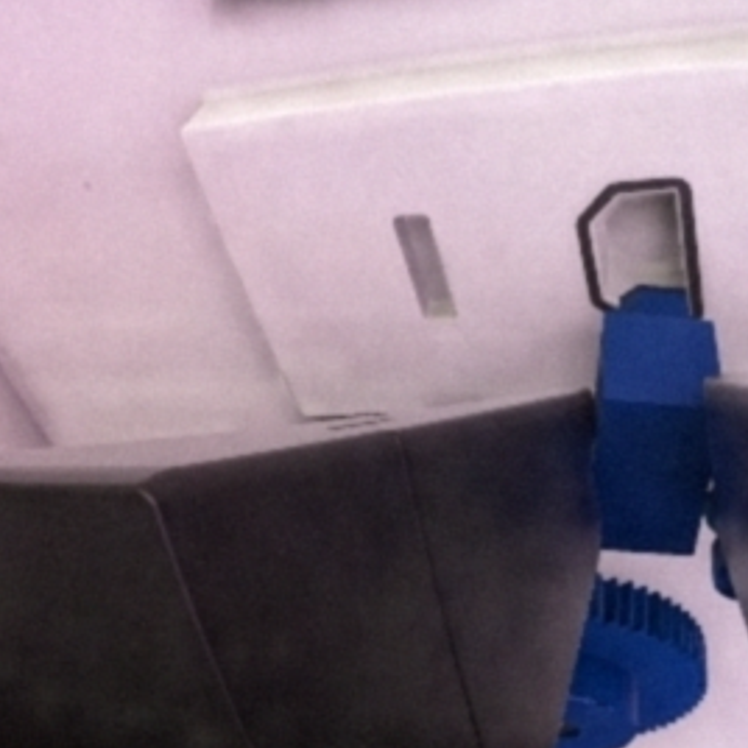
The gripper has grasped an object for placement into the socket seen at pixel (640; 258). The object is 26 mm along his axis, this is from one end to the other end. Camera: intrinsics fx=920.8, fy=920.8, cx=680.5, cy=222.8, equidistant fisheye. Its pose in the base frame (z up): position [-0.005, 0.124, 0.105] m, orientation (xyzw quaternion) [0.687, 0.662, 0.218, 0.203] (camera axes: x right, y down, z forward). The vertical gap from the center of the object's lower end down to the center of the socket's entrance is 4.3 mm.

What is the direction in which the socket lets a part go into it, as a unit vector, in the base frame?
[0.00, 0.00, -1.00]

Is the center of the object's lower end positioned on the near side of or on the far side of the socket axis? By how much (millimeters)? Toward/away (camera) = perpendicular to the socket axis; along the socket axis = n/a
Far side, 10 mm

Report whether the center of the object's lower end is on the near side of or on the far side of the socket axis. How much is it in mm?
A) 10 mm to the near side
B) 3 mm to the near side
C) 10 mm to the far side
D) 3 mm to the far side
C

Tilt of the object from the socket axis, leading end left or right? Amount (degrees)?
Left, 0.8 degrees

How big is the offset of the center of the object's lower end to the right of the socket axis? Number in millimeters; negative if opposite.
1

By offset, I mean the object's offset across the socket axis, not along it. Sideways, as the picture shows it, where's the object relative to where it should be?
Too far right

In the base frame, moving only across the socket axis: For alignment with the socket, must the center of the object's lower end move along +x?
No

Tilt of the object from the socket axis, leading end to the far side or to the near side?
Far side

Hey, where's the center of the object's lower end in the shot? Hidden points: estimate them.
(645, 342)

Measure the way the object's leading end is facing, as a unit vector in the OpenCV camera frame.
[-0.05, -0.45, 0.89]

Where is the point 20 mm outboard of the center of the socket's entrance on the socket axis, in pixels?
(639, 372)

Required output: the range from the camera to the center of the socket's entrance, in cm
11.3 cm

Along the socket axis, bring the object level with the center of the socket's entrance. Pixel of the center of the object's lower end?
(645, 319)

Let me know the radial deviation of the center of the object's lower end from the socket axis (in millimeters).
10 mm
